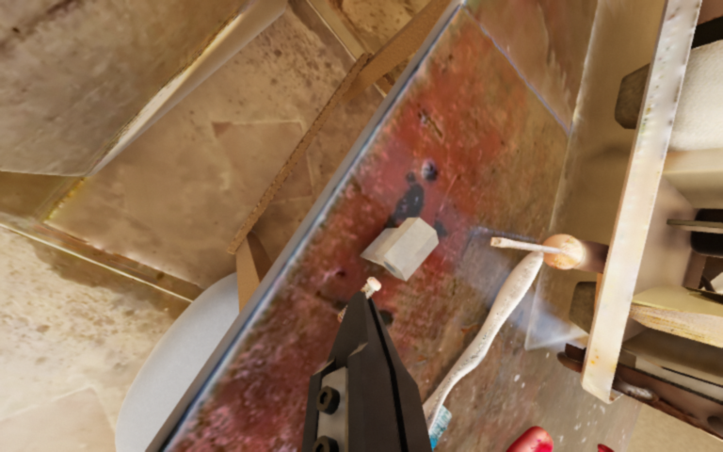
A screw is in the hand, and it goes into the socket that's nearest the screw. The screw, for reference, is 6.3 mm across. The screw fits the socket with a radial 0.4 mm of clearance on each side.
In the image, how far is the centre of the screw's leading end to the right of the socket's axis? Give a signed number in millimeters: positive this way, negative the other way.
-0.3
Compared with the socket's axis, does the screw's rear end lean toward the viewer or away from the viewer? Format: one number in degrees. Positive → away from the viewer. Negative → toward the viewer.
16.4
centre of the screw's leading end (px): (377, 280)
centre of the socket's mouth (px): (389, 267)
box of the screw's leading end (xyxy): [371, 275, 382, 285]
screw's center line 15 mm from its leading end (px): (353, 306)
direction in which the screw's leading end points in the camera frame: [0.67, -0.75, -0.01]
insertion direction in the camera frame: [0.68, -0.68, 0.26]
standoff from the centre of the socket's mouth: 7.4 mm
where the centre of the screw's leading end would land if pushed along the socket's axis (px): (388, 267)
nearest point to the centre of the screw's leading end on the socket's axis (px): (378, 280)
